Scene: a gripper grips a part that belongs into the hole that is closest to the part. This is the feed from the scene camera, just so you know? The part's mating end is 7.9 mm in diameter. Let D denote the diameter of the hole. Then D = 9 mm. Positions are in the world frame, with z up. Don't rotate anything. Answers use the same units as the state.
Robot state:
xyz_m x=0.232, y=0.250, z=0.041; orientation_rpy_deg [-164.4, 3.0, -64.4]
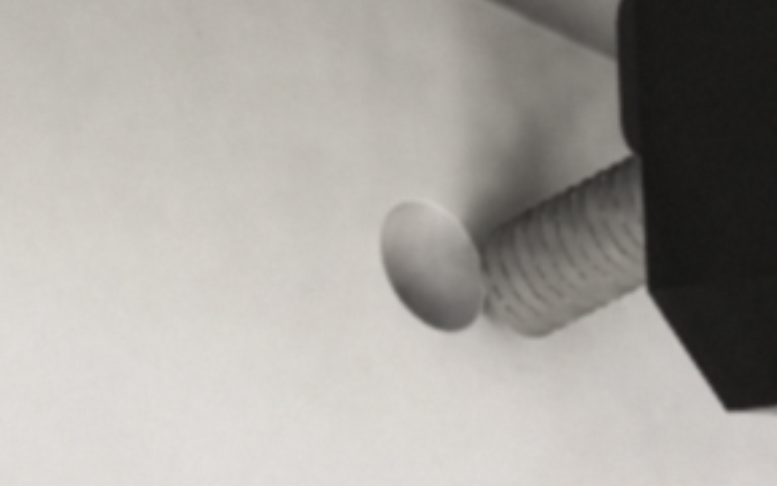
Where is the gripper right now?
x=0.232, y=0.250, z=0.041
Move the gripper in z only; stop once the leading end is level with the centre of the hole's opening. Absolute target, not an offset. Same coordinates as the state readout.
x=0.232, y=0.250, z=0.039
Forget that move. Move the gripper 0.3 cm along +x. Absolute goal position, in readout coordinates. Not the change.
x=0.235, y=0.250, z=0.041
